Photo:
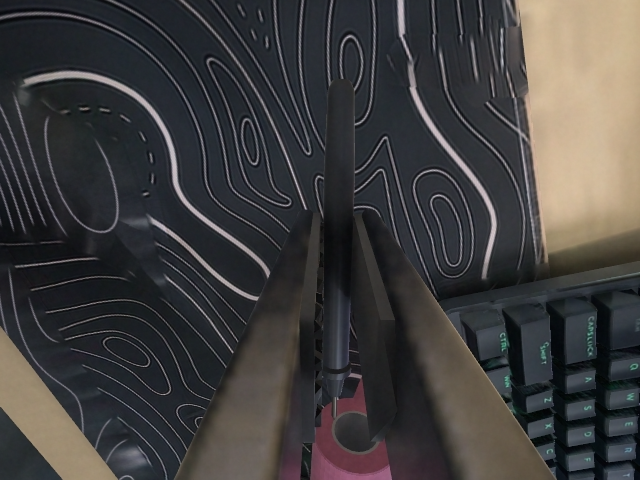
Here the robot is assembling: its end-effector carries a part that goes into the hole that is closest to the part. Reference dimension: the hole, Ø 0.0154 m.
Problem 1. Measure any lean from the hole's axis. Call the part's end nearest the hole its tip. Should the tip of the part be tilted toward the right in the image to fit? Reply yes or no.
no
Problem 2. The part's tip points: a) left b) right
b
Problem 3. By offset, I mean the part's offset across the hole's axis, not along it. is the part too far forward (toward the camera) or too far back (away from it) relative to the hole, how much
too far forward, 9 mm
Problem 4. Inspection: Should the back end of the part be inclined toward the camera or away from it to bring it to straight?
The back end should be inclined 7° toward the camera.
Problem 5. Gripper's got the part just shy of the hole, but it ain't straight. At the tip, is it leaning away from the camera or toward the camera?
Toward
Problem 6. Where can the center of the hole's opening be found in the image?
[355, 431]
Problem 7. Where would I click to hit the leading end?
[334, 420]
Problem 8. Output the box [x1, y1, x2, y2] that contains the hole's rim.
[334, 412, 377, 451]
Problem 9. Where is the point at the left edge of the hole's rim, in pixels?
[334, 427]
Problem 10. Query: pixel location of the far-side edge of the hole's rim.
[357, 413]
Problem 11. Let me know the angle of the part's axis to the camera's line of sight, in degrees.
49°
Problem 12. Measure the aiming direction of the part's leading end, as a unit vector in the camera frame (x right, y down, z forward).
[-0.01, 0.98, 0.21]
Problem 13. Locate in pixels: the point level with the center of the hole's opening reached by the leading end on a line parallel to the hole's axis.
[331, 450]
